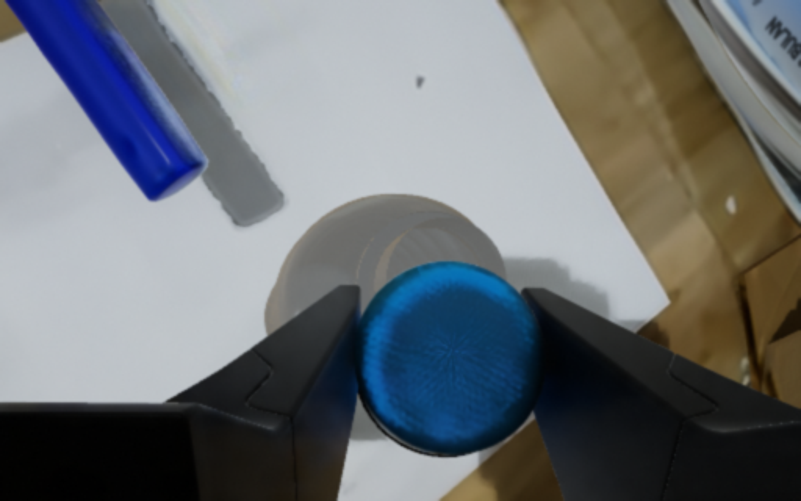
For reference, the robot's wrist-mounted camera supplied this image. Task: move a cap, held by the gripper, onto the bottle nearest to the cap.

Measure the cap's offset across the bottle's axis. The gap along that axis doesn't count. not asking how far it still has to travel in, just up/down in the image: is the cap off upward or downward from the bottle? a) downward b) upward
a
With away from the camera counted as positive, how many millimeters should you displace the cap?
3 mm
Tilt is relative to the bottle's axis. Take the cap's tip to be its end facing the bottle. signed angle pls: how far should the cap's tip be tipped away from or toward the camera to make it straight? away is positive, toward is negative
-15°
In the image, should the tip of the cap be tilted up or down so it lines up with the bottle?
up
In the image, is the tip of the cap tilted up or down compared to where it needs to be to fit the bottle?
down
